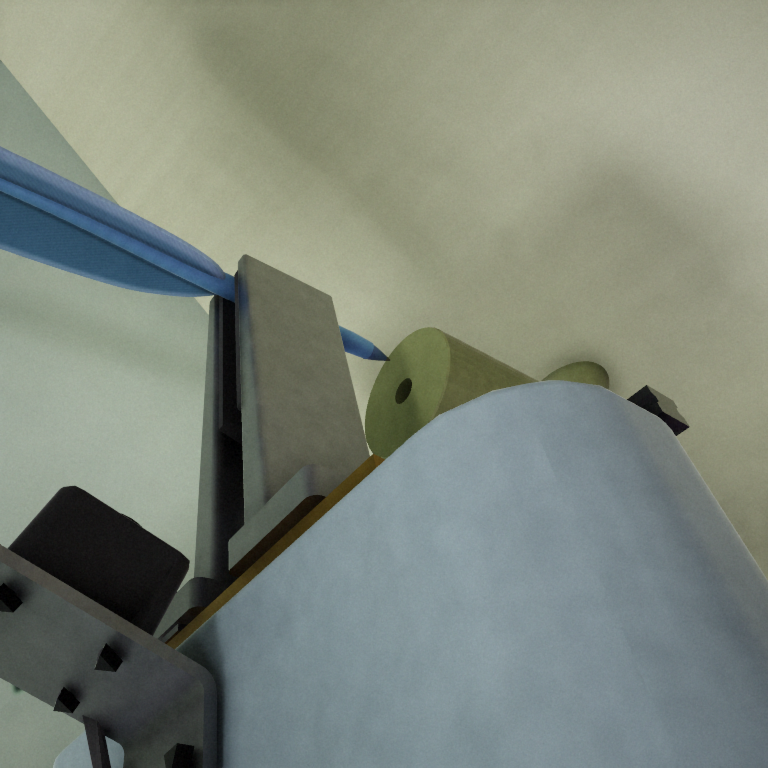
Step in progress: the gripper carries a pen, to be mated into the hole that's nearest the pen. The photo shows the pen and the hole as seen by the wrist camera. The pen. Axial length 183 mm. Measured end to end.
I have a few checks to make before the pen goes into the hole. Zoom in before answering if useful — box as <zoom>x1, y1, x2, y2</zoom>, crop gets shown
<zoom>330, 310, 440, 420</zoom>
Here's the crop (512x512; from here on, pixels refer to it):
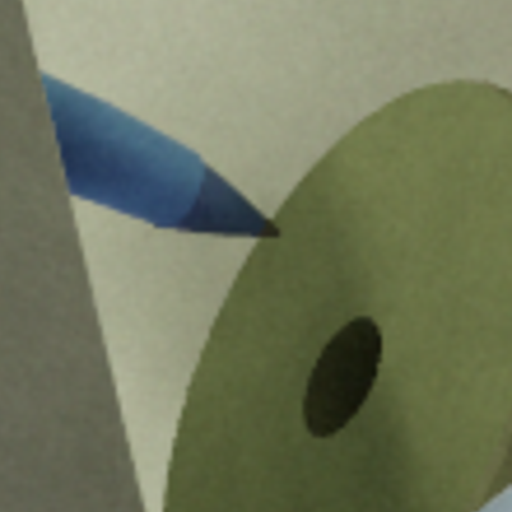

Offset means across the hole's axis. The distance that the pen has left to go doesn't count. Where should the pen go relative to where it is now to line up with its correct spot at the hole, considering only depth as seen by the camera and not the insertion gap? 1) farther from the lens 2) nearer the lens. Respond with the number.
2

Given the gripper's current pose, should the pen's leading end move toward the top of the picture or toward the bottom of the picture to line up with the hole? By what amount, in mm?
Down, 7 mm

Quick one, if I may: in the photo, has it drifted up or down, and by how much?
Up, 7 mm

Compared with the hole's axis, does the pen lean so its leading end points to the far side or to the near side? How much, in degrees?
Far side, 5°

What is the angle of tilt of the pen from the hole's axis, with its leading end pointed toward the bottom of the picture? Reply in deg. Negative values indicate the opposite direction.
-1
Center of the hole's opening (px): (342, 377)
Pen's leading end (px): (279, 234)
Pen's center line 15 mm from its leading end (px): (105, 158)
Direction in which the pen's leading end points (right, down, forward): [0.79, 0.32, 0.53]

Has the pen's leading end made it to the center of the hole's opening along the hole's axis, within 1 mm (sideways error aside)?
No
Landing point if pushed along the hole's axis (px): (357, 271)
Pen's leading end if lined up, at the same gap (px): (262, 341)
